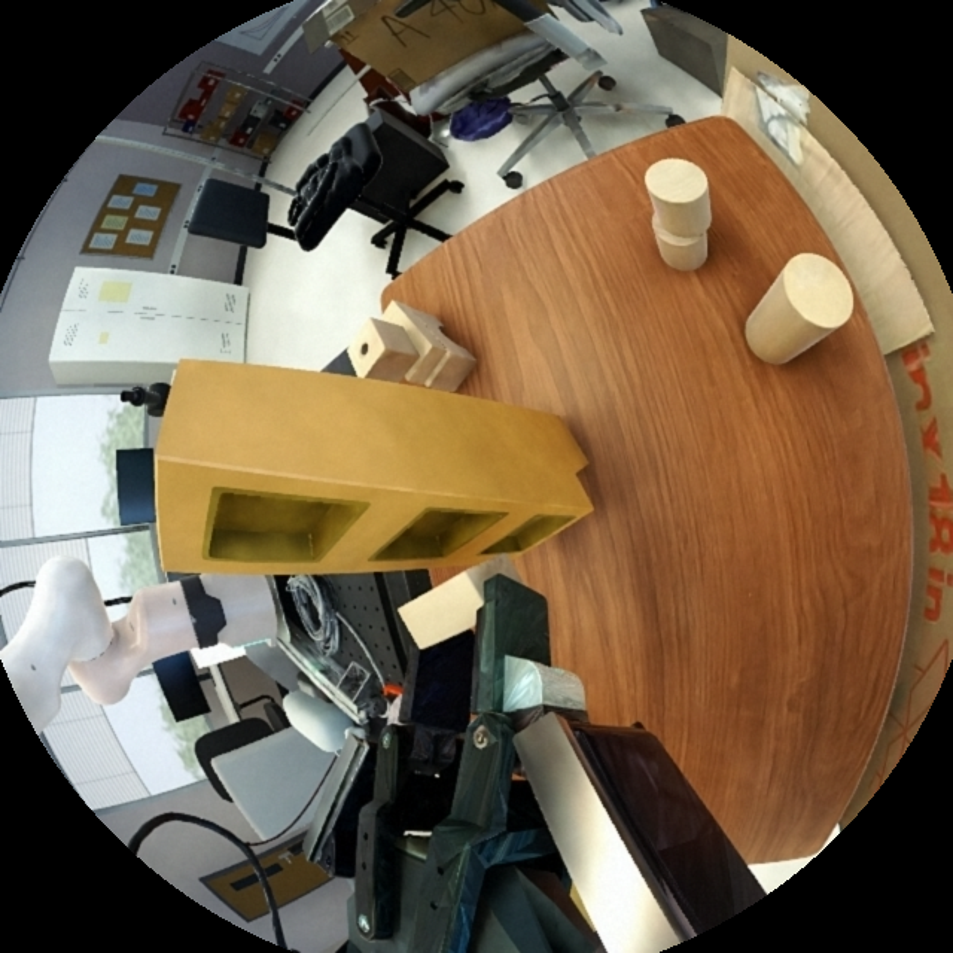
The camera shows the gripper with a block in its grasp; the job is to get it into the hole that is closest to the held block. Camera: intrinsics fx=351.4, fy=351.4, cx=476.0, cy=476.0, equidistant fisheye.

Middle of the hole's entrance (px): [437, 538]
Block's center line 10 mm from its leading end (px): [467, 607]
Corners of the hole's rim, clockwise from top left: [371, 559], [428, 510], [504, 515], [443, 556]
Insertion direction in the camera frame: [-0.34, -0.83, 0.44]
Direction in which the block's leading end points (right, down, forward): [-0.49, -0.83, 0.26]

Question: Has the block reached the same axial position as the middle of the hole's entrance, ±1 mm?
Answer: No
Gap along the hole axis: 15 mm
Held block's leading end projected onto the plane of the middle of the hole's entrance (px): [437, 538]

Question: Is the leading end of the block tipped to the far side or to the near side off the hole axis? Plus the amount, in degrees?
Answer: 10° to the near side

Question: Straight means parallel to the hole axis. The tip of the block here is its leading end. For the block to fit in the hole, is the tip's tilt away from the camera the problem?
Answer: No

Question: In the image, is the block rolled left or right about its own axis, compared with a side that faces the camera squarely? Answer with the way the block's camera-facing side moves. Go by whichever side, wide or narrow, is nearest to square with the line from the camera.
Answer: Left

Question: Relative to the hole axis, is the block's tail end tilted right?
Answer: Yes

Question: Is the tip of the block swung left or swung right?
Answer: It's swung left.

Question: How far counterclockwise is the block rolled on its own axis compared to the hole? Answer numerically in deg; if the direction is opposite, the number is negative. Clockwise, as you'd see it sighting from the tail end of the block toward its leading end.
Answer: -10
